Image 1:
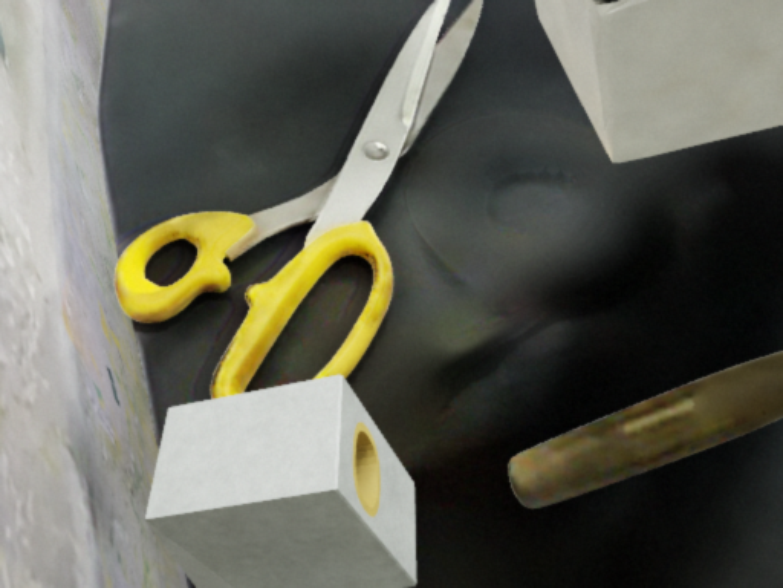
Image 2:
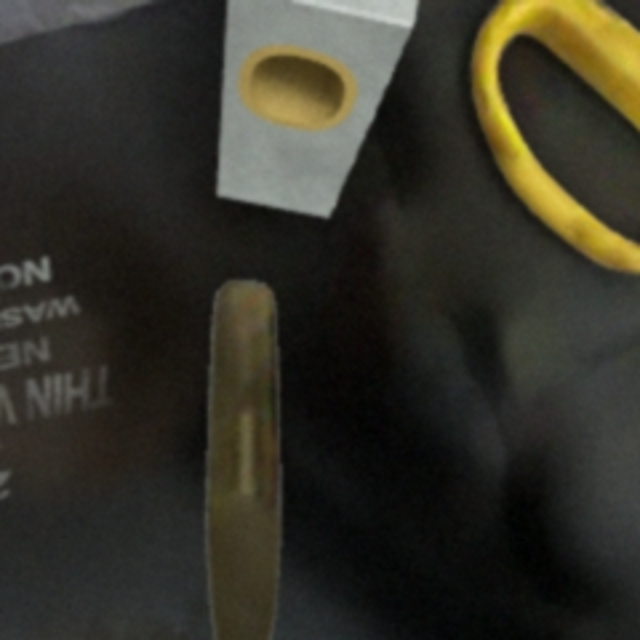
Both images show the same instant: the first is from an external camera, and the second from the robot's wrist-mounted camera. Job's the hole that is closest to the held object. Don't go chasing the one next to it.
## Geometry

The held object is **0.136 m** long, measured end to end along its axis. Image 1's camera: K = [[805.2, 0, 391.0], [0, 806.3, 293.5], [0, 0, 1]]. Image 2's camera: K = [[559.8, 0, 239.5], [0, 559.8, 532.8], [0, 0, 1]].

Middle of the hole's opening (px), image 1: (367, 468)
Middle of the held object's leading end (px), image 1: (515, 486)
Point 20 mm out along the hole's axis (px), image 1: (453, 454)
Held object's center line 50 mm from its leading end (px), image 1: (737, 400)
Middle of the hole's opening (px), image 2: (296, 91)
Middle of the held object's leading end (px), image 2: (244, 290)
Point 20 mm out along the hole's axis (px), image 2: (278, 207)
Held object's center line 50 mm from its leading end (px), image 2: (242, 543)
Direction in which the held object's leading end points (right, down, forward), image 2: [0.01, -0.99, 0.15]
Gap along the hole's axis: 30.7 mm
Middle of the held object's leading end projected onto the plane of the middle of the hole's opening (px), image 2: (268, 133)
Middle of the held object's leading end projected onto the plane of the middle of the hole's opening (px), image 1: (384, 505)
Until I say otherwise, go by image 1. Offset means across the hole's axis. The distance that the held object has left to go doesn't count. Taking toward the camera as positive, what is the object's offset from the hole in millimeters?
-8.7 mm
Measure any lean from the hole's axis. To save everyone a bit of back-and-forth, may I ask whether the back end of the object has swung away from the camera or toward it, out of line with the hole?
Toward
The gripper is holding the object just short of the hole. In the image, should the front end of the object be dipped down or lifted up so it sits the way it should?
up
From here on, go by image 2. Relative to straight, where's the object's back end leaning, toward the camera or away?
It's leaning toward the camera.
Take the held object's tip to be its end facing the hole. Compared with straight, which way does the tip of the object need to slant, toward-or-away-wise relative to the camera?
Toward the camera
